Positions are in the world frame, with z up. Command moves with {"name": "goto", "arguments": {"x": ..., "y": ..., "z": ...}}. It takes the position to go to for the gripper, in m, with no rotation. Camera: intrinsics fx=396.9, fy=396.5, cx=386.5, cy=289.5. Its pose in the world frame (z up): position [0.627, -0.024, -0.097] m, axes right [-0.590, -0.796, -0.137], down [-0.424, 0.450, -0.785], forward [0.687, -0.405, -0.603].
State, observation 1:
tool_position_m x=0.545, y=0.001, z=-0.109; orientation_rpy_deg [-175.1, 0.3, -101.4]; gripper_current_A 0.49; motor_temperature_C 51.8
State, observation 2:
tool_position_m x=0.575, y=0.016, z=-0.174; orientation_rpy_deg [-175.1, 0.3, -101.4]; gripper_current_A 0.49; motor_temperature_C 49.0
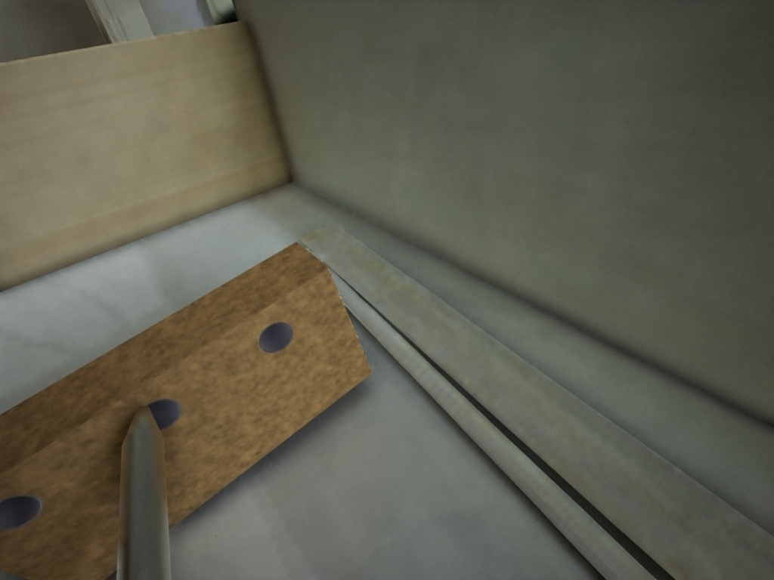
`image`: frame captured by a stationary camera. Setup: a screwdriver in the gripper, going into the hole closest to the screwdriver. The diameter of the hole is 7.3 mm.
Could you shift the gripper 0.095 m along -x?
{"name": "goto", "arguments": {"x": 0.480, "y": 0.016, "z": -0.174}}

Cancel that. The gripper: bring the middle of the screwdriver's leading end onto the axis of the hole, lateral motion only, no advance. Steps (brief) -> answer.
Now at x=0.575, y=0.016, z=-0.174
Move by x=0.000, y=-0.001, z=-0.005
x: 0.575 + 0.000 = 0.575
y: 0.016 - 0.001 = 0.015
z: -0.174 - 0.005 = -0.179
=> {"name": "goto", "arguments": {"x": 0.575, "y": 0.015, "z": -0.179}}

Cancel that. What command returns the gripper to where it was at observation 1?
{"name": "goto", "arguments": {"x": 0.545, "y": 0.001, "z": -0.109}}
